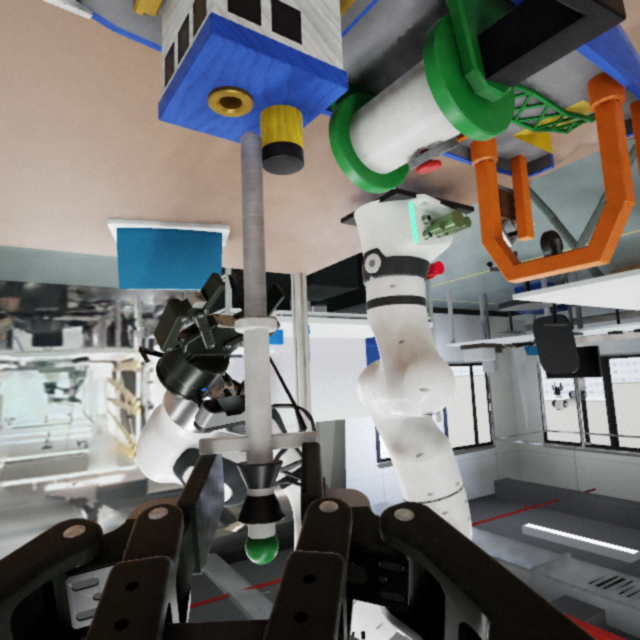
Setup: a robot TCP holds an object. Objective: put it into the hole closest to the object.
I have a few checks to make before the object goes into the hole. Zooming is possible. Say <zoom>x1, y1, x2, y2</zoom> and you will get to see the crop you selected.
<zoom>190, 80, 330, 220</zoom>
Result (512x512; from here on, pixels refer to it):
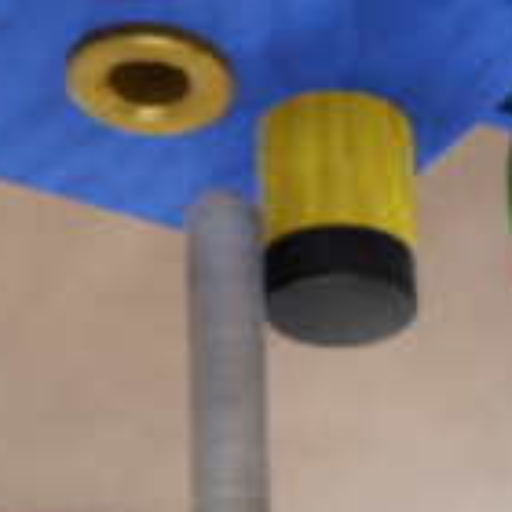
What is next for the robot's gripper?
Swing the object's back end 2 deg farther from the camera, pivoting on its leading end. Shift the object 7.3 mm left and 3.4 mm closer to the camera. Then slide it straight in.
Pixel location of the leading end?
[222, 200]
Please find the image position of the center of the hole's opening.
[149, 91]
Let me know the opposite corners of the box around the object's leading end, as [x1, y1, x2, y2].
[186, 180, 258, 220]
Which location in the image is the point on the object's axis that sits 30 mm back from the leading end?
[230, 471]
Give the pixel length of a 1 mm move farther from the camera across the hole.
5.7
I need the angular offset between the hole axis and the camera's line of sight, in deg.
58 deg
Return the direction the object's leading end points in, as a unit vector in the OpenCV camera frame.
[-0.05, -0.98, 0.17]
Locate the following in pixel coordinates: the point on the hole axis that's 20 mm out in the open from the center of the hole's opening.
[152, 275]
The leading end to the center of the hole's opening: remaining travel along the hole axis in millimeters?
9.8 mm
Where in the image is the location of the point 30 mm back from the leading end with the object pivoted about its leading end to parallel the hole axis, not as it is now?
[229, 475]
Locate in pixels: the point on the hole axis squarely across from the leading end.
[150, 180]
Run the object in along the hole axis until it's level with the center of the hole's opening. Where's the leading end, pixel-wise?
[220, 113]
